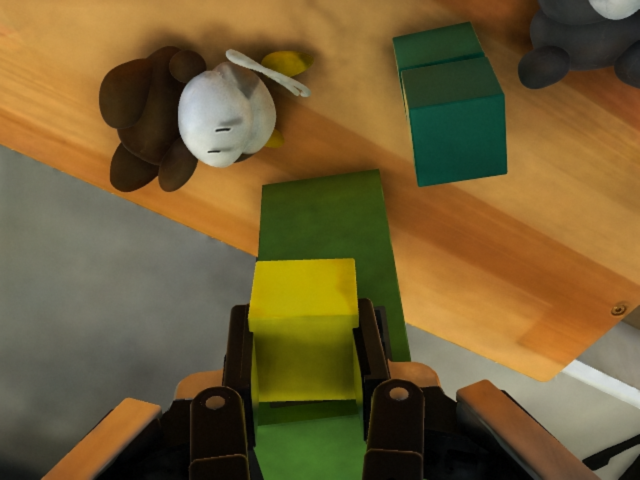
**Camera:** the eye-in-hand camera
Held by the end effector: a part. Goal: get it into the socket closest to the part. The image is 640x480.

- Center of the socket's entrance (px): (330, 354)
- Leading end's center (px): (308, 368)
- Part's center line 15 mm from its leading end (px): (306, 327)
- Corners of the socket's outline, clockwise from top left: (277, 322), (380, 309), (390, 389), (275, 403)
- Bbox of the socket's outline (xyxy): [275, 309, 390, 403]
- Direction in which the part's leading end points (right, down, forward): [0.04, 0.87, 0.50]
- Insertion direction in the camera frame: [0.15, 0.78, 0.61]
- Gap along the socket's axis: 5 mm
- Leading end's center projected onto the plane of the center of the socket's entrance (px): (311, 379)
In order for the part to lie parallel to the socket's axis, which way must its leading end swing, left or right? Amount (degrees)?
7° right
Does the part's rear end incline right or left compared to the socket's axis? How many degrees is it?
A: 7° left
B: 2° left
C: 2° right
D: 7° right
D
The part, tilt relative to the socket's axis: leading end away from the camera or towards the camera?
Towards
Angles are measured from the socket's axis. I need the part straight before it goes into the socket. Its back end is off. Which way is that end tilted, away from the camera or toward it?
Away from the camera.
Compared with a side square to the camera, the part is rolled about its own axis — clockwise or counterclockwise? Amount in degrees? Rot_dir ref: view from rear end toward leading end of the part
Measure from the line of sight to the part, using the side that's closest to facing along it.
3° clockwise
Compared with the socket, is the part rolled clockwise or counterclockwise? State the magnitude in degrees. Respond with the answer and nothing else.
1° clockwise
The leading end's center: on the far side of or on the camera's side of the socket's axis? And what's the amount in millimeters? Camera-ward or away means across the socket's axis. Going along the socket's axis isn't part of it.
9 mm to the camera's side
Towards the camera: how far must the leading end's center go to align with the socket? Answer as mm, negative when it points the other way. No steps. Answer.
-9
